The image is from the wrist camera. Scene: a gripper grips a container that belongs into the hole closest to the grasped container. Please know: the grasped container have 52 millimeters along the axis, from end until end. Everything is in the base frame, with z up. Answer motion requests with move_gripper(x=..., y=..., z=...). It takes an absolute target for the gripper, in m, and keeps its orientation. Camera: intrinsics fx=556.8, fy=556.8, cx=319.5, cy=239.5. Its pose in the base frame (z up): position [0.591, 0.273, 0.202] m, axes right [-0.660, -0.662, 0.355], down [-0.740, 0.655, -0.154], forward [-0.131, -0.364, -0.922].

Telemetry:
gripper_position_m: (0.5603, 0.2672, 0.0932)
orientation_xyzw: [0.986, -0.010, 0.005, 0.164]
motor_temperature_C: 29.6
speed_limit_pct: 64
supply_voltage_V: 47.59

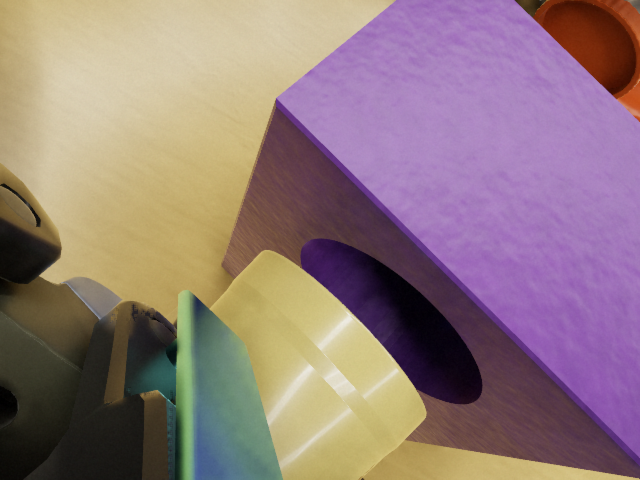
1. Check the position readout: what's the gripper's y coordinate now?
0.2672

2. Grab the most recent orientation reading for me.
[0.986, -0.010, 0.005, 0.164]
